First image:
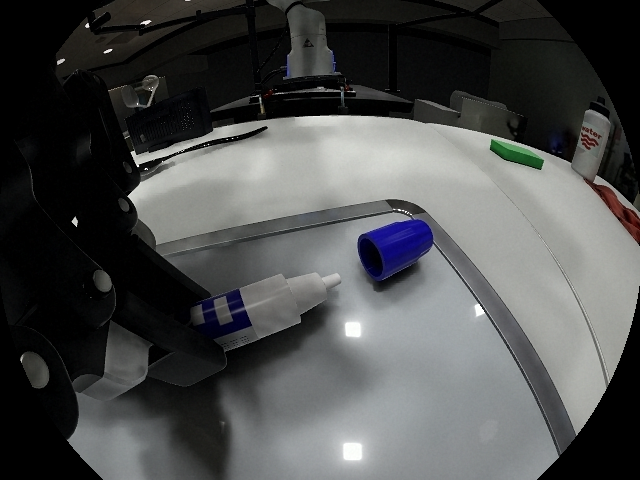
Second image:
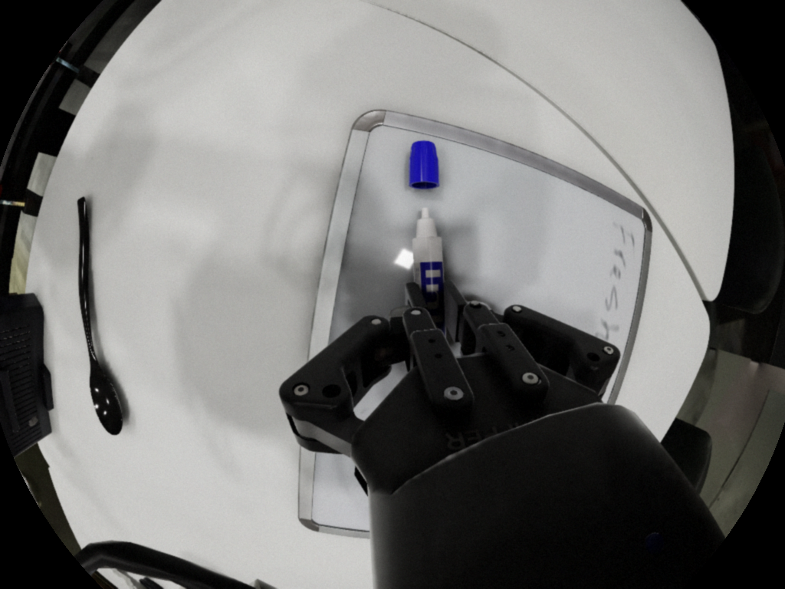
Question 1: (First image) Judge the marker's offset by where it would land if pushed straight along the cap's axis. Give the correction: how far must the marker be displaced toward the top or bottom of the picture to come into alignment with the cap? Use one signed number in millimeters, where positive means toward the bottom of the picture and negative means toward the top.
-2.4 mm

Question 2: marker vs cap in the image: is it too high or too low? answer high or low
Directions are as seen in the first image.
low

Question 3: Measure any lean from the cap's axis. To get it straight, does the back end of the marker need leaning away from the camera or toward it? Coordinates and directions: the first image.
Away from the camera

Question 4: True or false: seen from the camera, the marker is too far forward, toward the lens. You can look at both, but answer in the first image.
False

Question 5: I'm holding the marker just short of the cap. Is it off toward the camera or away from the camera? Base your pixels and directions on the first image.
It's off away from the camera.
